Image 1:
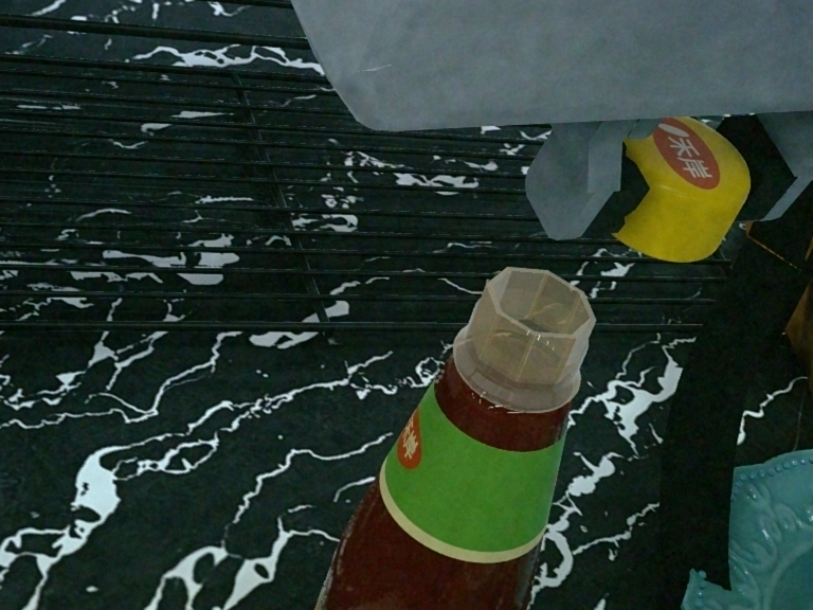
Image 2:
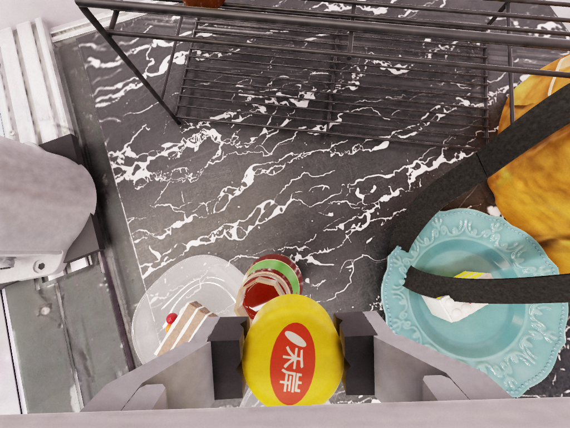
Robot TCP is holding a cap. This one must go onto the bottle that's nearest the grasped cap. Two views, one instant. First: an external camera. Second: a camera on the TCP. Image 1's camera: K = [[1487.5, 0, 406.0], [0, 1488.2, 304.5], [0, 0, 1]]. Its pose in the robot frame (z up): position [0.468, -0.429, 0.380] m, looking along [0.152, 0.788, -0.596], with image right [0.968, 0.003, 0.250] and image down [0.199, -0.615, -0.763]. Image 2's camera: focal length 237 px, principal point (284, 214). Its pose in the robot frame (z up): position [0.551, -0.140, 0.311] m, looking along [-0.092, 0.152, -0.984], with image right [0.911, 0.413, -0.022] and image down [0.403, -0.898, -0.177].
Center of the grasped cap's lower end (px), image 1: (653, 212)
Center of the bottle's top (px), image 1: (541, 302)
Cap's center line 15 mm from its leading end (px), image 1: (681, 159)
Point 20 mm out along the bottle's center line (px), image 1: (569, 230)
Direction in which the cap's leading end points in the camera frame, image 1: [-0.29, 0.69, 0.66]
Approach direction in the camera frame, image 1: [-0.25, 0.76, 0.60]
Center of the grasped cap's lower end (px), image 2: (292, 337)
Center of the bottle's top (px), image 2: (260, 305)
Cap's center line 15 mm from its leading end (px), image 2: (292, 359)
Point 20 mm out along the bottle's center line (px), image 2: (253, 316)
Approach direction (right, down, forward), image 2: [0.02, 0.18, 0.98]
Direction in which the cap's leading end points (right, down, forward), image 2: [0.02, 0.08, 1.00]
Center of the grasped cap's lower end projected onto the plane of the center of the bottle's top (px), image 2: (291, 317)
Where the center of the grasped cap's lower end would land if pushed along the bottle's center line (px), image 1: (609, 312)

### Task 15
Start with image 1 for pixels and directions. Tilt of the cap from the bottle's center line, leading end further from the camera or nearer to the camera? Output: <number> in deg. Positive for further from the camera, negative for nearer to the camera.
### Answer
4

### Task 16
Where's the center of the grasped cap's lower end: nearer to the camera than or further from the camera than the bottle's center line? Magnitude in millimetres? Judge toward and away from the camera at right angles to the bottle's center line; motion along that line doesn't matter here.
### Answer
Further, 6.5 mm

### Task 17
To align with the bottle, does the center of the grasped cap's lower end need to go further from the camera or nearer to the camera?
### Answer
Nearer

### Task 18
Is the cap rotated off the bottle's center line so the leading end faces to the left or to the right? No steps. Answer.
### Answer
Left

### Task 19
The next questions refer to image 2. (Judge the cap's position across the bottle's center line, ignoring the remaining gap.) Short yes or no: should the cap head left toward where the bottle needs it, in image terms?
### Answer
Yes

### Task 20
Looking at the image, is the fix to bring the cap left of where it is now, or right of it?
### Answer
The fix is to bring it left.
